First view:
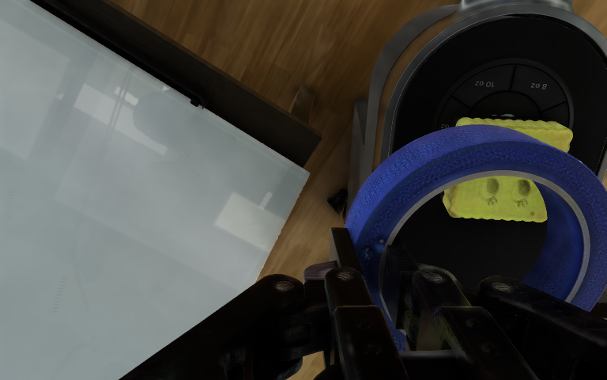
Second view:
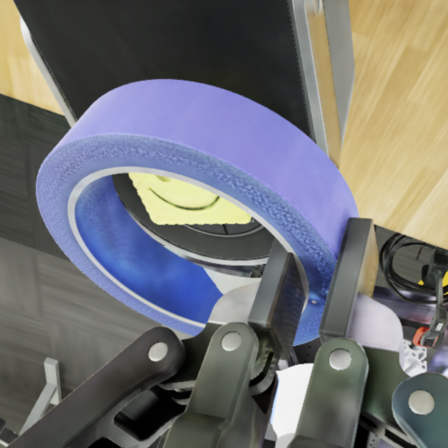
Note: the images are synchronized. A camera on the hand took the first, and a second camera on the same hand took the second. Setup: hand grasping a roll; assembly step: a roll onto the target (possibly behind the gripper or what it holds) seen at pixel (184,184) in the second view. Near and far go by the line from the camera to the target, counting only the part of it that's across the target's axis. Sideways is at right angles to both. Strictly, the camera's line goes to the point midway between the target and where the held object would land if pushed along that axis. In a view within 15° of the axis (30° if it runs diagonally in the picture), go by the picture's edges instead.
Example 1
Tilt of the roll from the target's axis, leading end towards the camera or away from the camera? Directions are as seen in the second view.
towards
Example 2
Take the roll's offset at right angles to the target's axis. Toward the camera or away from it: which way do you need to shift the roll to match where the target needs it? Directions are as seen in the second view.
Away
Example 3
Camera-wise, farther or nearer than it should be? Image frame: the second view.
Nearer
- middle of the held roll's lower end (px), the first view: (459, 240)
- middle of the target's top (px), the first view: (507, 176)
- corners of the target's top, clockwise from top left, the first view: (464, 123), (576, 128), (547, 223), (446, 218)
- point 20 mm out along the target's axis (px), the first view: (524, 192)
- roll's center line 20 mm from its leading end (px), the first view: (478, 264)
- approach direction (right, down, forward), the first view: [0.07, -0.41, 0.91]
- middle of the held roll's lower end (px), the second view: (213, 209)
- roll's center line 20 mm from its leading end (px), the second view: (190, 253)
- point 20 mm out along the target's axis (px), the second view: (168, 215)
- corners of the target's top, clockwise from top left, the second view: (109, 139), (223, 132), (252, 225), (153, 225)
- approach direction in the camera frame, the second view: [0.21, -0.71, 0.67]
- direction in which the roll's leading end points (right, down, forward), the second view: [0.30, -0.74, 0.60]
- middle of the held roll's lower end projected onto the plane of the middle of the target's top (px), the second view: (238, 147)
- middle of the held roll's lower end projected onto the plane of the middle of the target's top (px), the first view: (440, 204)
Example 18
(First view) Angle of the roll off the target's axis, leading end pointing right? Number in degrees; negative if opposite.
-6.1
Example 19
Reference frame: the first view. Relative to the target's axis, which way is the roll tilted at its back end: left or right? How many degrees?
right, 6.1 degrees
